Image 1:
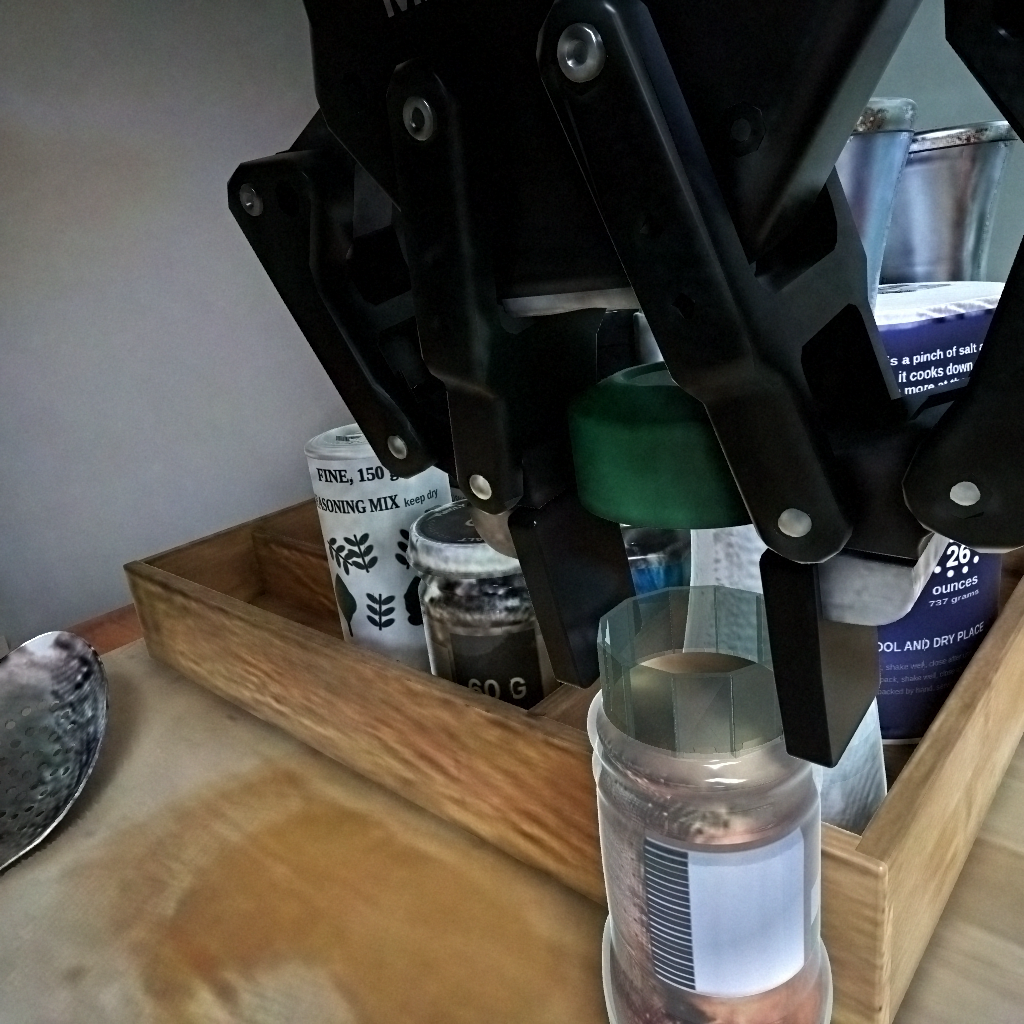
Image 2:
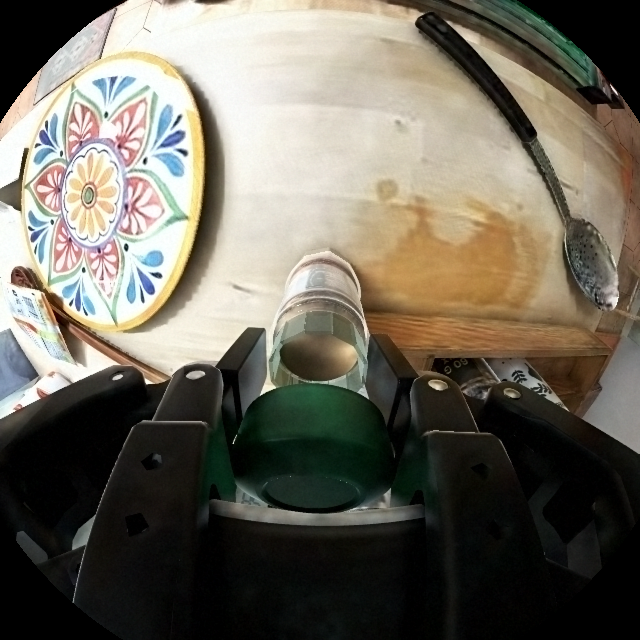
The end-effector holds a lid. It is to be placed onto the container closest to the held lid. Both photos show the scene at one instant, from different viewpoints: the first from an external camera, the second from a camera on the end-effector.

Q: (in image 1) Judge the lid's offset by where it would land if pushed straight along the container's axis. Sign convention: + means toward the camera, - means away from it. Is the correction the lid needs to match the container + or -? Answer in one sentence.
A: The correction is +.

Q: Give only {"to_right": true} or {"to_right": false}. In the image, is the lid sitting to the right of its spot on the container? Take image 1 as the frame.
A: {"to_right": true}

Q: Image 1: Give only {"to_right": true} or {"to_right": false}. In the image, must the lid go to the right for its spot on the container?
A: {"to_right": false}

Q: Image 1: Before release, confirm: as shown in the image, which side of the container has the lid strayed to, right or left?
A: Right
